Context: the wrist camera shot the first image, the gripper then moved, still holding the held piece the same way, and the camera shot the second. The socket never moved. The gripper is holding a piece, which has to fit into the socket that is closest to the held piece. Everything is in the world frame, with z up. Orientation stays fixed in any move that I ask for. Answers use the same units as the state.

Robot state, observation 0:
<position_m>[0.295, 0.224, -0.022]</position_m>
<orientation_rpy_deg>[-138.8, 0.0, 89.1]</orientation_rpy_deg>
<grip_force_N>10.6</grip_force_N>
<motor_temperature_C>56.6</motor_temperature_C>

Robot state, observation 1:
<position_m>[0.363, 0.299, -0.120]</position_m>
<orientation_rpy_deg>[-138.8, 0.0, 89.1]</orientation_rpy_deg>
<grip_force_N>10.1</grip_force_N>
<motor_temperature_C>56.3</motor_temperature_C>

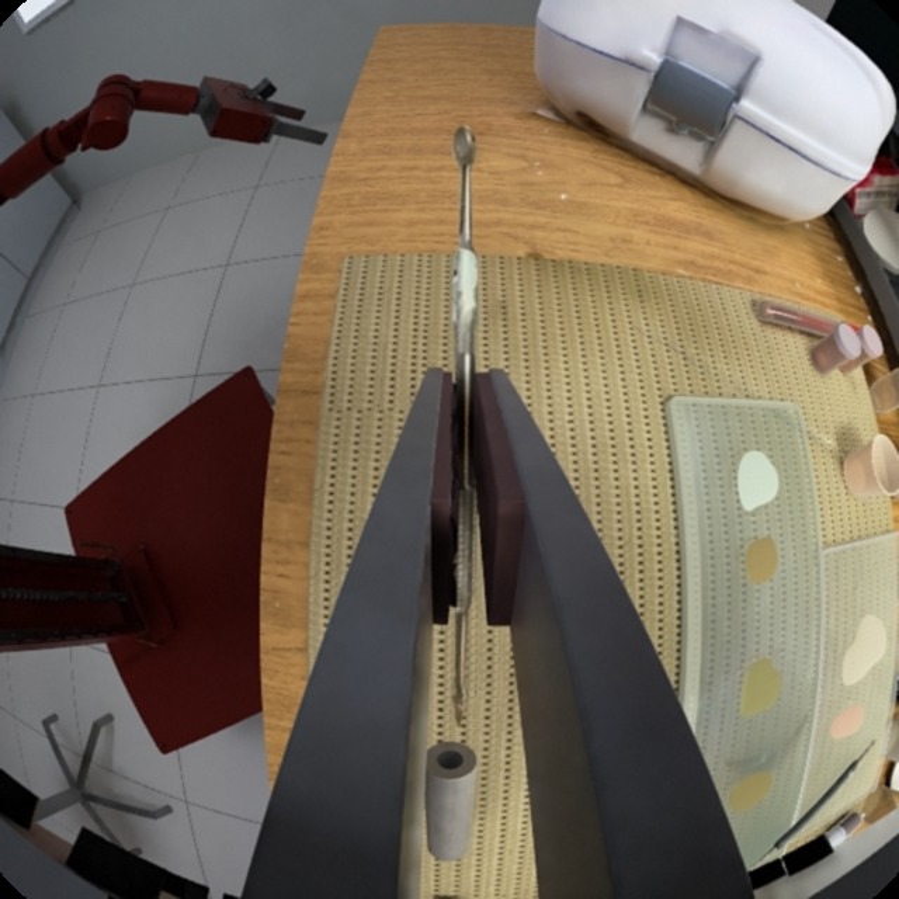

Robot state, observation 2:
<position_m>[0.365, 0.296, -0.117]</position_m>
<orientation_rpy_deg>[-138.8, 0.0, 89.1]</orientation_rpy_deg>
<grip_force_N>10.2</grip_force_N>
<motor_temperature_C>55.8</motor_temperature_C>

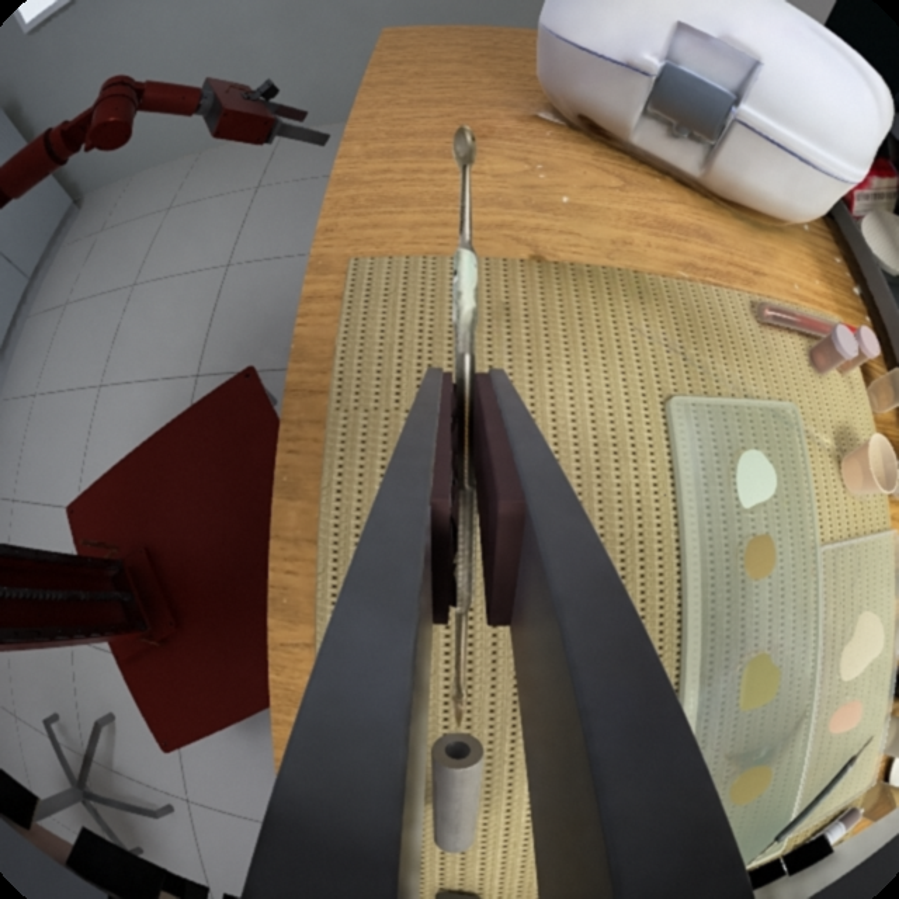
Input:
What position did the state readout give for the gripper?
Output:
[0.365, 0.296, -0.117]
